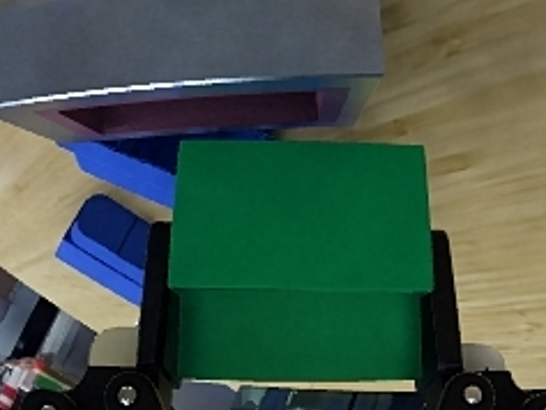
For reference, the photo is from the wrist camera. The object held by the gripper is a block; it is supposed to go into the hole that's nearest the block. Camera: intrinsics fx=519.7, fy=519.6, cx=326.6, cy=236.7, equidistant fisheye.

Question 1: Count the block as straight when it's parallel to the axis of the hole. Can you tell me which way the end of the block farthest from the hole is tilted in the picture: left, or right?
Left
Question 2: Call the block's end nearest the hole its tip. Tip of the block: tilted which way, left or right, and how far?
4.4° to the right
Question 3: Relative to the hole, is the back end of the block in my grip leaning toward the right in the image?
No
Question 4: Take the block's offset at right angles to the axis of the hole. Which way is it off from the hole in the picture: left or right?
Right
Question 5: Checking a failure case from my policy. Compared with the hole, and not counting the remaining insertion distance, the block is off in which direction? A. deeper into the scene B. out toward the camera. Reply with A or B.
A
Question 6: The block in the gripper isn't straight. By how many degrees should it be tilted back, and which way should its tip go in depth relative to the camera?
16.1°, tip toward the camera
